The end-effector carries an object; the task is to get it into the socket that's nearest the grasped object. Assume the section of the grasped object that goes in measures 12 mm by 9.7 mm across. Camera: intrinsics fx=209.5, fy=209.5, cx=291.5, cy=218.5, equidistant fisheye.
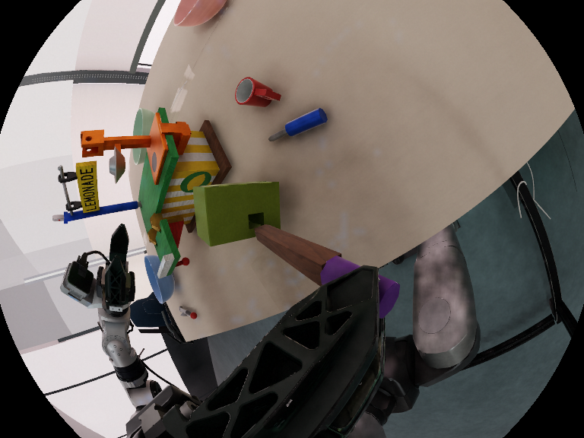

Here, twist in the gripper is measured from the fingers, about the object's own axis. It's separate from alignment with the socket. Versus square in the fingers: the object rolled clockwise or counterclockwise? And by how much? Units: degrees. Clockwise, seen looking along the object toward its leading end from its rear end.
clockwise, 14 degrees

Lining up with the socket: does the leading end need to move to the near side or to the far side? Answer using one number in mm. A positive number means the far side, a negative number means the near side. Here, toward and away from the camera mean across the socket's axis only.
0.2

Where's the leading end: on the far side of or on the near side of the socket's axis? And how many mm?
near side, 0.2 mm

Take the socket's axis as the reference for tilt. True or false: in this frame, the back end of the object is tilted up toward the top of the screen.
False

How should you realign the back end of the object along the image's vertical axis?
Tilt it up

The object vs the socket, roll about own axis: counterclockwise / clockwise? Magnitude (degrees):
counterclockwise, 12 degrees

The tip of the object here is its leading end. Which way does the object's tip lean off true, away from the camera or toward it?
Away

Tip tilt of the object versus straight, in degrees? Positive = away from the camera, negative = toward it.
+4°
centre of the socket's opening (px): (256, 220)
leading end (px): (260, 230)
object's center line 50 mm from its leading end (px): (301, 254)
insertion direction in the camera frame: [-0.63, -0.15, 0.76]
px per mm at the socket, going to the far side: 1.1
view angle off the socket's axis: 31 degrees
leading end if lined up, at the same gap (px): (263, 222)
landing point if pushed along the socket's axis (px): (253, 228)
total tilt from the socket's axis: 6 degrees
